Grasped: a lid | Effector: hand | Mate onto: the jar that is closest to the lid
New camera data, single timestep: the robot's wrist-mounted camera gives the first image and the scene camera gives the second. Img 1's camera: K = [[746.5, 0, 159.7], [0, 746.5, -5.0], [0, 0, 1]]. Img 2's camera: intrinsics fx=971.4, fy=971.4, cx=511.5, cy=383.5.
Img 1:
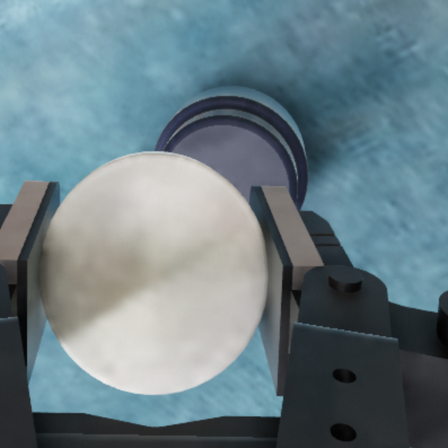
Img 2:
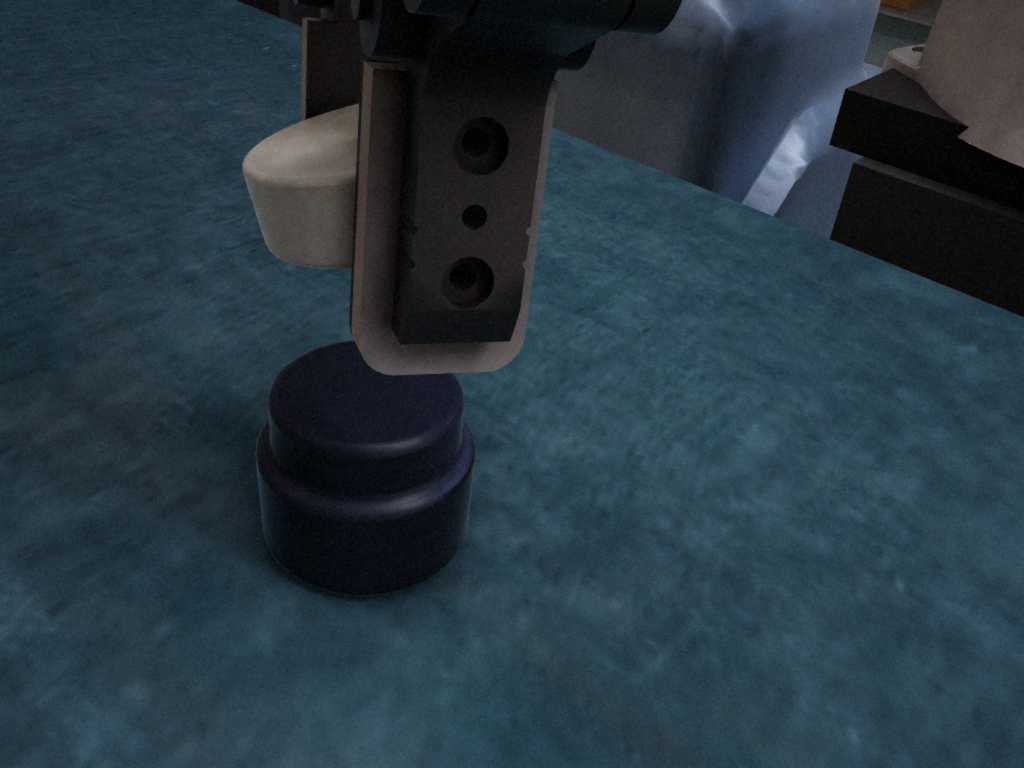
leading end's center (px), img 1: [154, 259]
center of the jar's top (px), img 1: [224, 188]
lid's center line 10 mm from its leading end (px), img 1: [154, 269]
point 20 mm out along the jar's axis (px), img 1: [217, 215]
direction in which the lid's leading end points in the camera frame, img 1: [-0.01, 0.17, 0.98]
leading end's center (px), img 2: [401, 212]
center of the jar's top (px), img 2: [367, 388]
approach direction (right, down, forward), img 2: [-0.09, 0.81, 0.58]
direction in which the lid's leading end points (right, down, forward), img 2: [0.17, 0.85, 0.50]
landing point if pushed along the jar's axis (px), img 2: [396, 421]
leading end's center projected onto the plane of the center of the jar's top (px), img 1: [181, 197]
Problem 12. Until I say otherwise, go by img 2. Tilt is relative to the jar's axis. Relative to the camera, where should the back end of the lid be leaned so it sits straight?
Toward the camera
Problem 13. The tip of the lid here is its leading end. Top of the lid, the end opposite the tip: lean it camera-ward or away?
Camera-ward
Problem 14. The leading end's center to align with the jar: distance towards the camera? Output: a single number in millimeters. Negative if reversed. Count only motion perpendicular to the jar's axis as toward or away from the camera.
-9.4
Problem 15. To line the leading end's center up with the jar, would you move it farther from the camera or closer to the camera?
farther
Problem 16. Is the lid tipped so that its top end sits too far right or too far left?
left
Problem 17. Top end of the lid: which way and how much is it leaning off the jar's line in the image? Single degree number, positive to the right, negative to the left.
-14°
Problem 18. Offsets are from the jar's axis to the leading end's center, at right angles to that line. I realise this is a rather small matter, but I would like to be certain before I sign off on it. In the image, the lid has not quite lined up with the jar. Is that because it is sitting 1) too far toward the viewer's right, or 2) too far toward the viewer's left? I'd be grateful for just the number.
1
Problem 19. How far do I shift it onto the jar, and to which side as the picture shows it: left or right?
5.1 mm to the left
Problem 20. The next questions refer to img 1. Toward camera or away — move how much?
5.8 mm toward the camera.
